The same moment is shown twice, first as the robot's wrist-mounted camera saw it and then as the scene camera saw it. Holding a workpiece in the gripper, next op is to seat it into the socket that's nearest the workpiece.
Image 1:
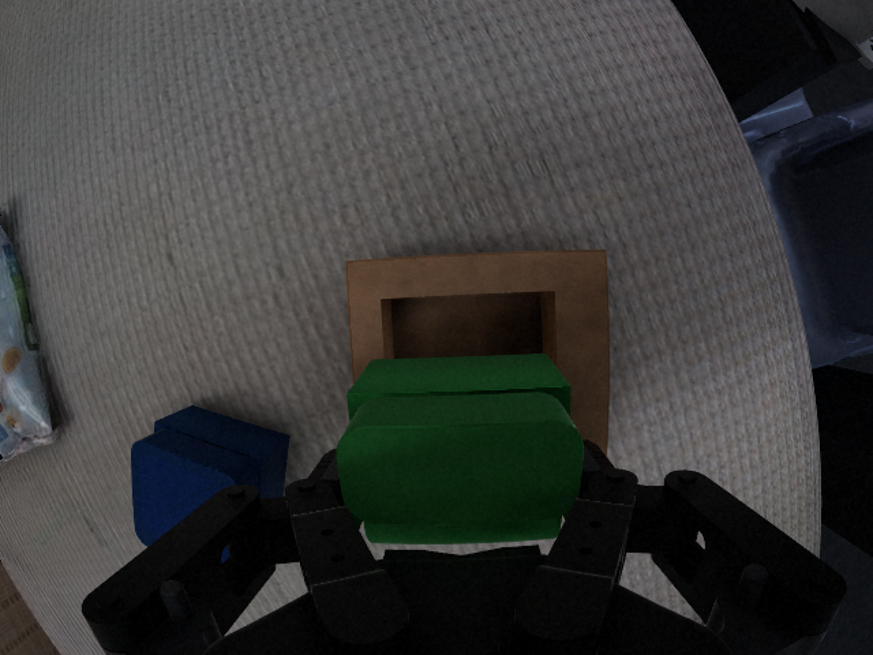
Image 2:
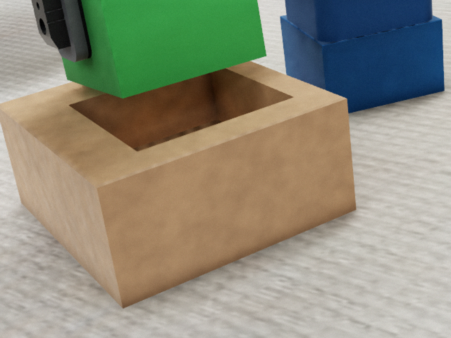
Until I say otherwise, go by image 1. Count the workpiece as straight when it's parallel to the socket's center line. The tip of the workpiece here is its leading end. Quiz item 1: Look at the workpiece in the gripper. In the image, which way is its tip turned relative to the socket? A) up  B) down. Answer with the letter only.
A

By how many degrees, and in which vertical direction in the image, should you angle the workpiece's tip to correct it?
7° down

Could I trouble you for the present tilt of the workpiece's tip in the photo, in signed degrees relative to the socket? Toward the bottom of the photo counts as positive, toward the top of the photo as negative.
-7°

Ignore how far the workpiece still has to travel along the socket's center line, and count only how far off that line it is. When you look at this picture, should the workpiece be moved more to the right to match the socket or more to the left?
right

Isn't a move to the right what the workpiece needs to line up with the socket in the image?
Yes

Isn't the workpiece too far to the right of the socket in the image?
No

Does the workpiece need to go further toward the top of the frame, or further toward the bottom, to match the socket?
Further toward the top
